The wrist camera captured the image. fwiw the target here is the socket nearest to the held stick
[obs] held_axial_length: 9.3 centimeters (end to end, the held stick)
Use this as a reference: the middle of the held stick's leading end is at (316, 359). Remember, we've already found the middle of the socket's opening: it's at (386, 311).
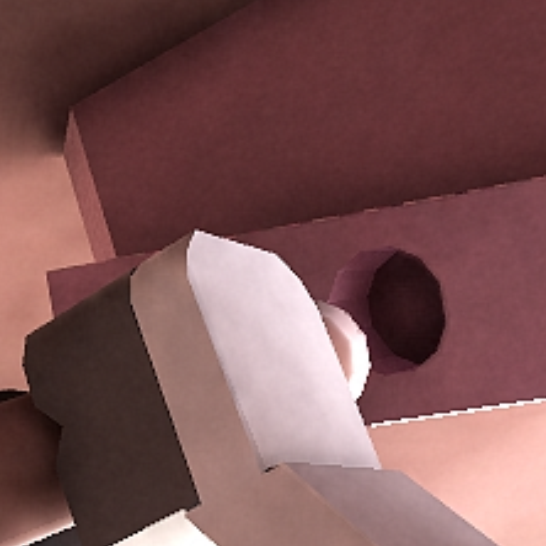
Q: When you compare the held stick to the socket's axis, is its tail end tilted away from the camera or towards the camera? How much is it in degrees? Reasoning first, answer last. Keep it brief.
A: Leading end at (316, 359)
50 mm back along its center line: (51, 413)
If it were straight, that would be at (87, 411)
The difference has a component of 35.6 px away from the camera
At about 12.32 px/mm, that's 35.6 / 12.32 = 2.9 mm
Its tail end leans asin(2.9 / 50) = 3° that way, so its leading end points towards the camera
Answer: Away, 3°
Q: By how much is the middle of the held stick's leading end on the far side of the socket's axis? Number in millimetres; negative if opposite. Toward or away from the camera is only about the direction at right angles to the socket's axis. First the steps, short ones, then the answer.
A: Leading end at (316, 359), socket at (386, 311)
Gap along the axis ≈ 16.2 mm
Pushed straight in, it lands at (364, 348)
Its miss has a component of 29.3 px away from the camera
Scale that way ≈ 8.48 px/mm
Offset = 29.3 / 8.48 = 3.5 mm
Answer: +3.5
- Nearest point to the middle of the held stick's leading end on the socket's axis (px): (341, 318)
